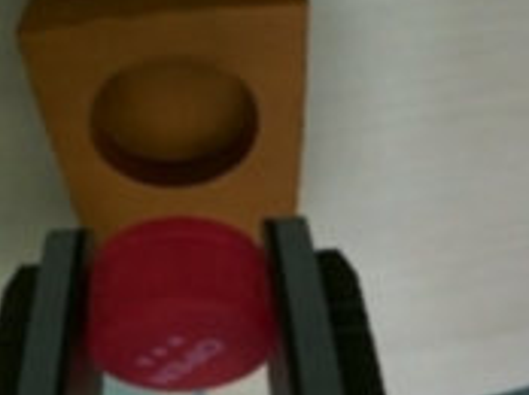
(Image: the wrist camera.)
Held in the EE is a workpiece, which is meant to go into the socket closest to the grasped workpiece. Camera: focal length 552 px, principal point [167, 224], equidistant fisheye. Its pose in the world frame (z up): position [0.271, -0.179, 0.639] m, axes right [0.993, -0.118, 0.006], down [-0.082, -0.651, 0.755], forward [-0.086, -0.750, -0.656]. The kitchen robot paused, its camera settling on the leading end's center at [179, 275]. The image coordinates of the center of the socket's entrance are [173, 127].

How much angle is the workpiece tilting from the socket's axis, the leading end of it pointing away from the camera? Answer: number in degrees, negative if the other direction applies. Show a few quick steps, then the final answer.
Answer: If it were straight, the workpiece would be seen about 54° from end-on
It's seen about 53° from end-on
Its tail end leans 54 - 53 = 1° towards the camera, so its leading end points away from the camera
Final answer: 1

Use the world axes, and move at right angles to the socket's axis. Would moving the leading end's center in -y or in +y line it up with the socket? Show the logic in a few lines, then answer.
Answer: Move right ≈ -0.4 mm, along [1.00, -0.09, 0.00]
Move away from the camera ≈ -2.7 mm, along [-0.09, -1.00, 0.00]
y: -0.4 × -0.09 + -2.7 × -1.0 = 2.7 mm
Final answer: +y

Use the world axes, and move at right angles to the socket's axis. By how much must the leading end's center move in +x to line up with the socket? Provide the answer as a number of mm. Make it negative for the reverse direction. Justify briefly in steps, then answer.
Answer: Move right ≈ -0.4 mm, along [1.00, -0.09, 0.00]
Move away from the camera ≈ -2.7 mm, along [-0.09, -1.00, 0.00]
x: -0.4 × 1.0 + -2.7 × -0.09 = -0.2 mm
Final answer: -0.2

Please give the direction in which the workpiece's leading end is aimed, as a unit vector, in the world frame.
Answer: [0.00, -0.02, -1.00]

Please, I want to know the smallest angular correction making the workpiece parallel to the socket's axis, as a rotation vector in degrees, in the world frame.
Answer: [1, 0, 0]

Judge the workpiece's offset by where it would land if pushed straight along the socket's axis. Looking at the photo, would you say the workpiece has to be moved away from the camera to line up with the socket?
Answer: No

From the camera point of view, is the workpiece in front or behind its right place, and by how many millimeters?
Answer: Behind, 2.7 mm

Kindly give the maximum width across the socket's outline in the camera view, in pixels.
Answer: 171 px

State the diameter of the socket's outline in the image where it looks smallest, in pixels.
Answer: 133 px

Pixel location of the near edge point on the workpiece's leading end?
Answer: [178, 215]

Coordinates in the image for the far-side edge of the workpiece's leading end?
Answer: [180, 322]

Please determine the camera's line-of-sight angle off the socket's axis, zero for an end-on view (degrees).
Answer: 39°

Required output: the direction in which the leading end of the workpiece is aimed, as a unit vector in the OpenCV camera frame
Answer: [0.00, -0.74, 0.67]

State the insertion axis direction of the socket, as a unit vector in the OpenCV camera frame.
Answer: [-0.01, -0.75, 0.66]

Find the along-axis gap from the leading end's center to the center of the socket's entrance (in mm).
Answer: 34.8 mm

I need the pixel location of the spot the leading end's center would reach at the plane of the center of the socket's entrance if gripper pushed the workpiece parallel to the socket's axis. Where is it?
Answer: [175, 137]

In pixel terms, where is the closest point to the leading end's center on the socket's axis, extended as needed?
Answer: [176, 265]

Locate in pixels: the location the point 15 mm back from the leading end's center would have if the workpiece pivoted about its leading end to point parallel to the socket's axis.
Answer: [181, 357]

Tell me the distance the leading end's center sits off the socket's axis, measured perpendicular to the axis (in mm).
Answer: 2.8 mm
